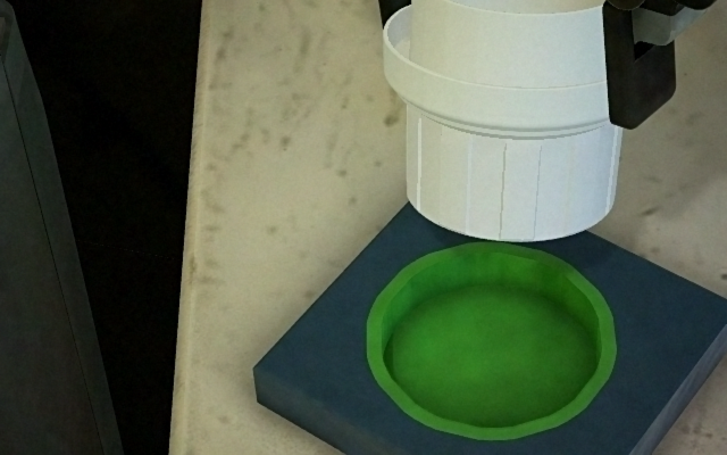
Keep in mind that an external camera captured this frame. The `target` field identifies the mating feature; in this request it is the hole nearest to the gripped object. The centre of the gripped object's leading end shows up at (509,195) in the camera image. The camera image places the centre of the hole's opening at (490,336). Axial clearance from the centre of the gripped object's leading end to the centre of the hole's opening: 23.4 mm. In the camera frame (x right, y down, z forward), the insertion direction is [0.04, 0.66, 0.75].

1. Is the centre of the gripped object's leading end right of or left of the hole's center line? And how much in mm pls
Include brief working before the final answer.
Bottom at (509,195), hole at (490,336)
Gap along the axis ≈ 23.4 mm
Pushed straight in, it lands at (507,250)
Its miss has a component of 14.4 px right
Scale that way ≈ 3.54 px/mm
Offset = 14.4 / 3.54 = 4.1 mm
Final answer: Right, 4.1 mm
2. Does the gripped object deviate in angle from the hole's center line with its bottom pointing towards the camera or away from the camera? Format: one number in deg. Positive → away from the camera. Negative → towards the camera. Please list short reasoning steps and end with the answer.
Bottom at (509,195)
50 mm back along its center line: (519,27)
If it were straight, that would be at (513,64)
The difference has a component of 46.7 px away from the camera
At about 2.6 px/mm, that's 46.7 / 2.6 = 18.0 mm
Its upper end leans asin(18.0 / 50) = 21° that way, so its bottom points towards the camera
Final answer: -21
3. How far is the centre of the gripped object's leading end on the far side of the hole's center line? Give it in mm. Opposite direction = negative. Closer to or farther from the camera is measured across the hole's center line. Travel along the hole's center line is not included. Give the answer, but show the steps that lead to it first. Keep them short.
Bottom at (509,195), hole at (490,336)
Gap along the axis ≈ 23.4 mm
Pushed straight in, it lands at (507,250)
Its miss has a component of 86.8 px away from the camera
Scale that way ≈ 2.73 px/mm
Offset = 86.8 / 2.73 = 31.8 mm
Final answer: 31.8
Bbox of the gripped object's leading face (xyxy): [406, 151, 613, 244]
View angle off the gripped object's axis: 64°
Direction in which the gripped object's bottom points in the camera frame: [-0.02, 0.89, 0.46]
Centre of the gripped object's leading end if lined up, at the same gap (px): (491,282)
